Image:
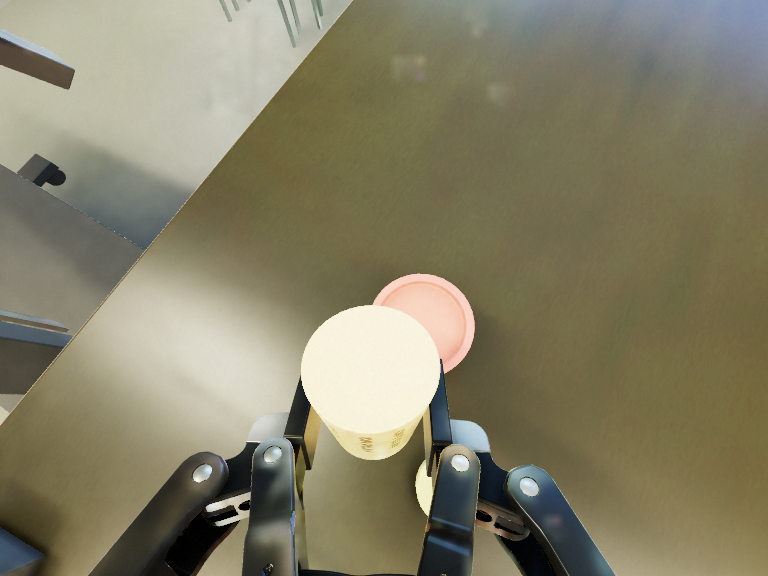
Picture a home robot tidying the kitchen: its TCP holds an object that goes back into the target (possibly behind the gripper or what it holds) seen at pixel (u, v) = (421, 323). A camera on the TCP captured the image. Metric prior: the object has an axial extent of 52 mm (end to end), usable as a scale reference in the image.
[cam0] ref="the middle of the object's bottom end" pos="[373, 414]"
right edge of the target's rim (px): [466, 322]
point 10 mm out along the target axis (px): [421, 318]
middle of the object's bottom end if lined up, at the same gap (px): [422, 318]
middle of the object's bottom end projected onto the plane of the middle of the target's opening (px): [375, 414]
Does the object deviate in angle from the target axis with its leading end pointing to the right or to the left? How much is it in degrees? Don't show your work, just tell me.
3 degrees left
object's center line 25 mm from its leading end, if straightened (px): [368, 417]
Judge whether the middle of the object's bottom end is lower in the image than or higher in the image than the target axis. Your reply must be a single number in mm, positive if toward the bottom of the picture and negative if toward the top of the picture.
+43.8
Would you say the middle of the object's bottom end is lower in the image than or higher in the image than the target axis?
lower
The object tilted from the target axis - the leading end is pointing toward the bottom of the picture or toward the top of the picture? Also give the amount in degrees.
20 degrees down
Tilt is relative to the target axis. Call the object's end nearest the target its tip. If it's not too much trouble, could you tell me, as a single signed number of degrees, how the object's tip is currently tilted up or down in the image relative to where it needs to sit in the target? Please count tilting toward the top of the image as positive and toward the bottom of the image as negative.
-20°
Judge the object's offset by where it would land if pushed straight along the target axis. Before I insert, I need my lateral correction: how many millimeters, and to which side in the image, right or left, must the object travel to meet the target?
23.0 mm, right
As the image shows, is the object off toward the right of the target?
No
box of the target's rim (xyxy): [376, 280, 466, 368]
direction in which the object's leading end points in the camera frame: [-0.01, 0.62, 0.79]
